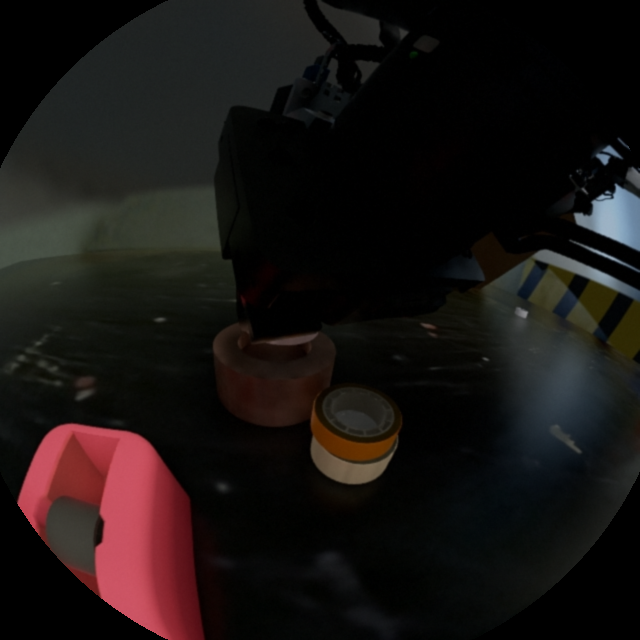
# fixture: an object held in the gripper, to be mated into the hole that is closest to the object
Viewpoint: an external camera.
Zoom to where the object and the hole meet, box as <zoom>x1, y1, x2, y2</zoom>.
<zoom>200, 260, 360, 420</zoom>
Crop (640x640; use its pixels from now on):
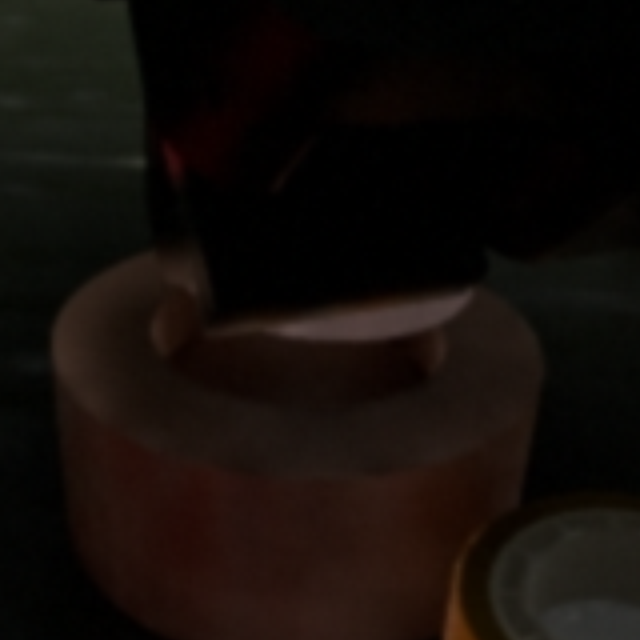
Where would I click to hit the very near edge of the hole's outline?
(292, 407)
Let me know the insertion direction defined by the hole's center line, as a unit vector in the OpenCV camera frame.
[-0.13, 0.92, 0.37]
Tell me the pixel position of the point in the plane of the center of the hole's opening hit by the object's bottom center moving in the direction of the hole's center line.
(323, 331)
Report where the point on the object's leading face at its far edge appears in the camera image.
(329, 220)
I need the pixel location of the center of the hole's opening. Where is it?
(299, 328)
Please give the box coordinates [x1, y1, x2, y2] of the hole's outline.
[152, 267, 445, 408]
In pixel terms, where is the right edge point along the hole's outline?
(444, 338)
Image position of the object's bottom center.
(327, 272)
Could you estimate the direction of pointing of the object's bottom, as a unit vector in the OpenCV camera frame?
[-0.12, 0.92, 0.36]
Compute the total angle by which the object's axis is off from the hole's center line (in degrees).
1°
